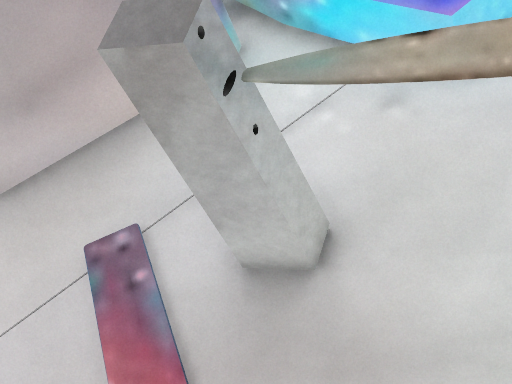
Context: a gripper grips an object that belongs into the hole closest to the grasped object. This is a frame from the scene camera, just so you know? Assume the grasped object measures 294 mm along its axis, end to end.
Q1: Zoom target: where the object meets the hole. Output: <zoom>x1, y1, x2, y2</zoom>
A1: <zoom>210, 0, 380, 170</zoom>
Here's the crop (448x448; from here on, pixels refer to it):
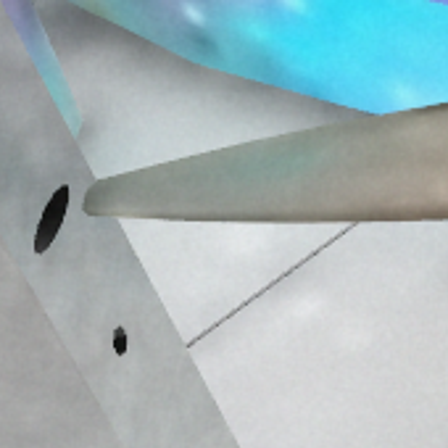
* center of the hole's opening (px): (51, 219)
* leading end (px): (86, 198)
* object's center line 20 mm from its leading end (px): (230, 183)
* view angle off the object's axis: 67.4°
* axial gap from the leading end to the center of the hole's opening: 5.3 mm
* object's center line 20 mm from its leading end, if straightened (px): (225, 189)
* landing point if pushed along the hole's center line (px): (51, 200)

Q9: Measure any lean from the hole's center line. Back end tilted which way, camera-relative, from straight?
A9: Away from the camera.

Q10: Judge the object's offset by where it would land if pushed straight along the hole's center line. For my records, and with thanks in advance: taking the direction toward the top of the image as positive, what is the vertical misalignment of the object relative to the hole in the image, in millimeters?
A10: +2.4 mm

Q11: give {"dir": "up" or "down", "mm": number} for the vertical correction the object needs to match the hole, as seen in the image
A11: {"dir": "down", "mm": 2.4}

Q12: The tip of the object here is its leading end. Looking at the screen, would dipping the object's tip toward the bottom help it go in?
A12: No
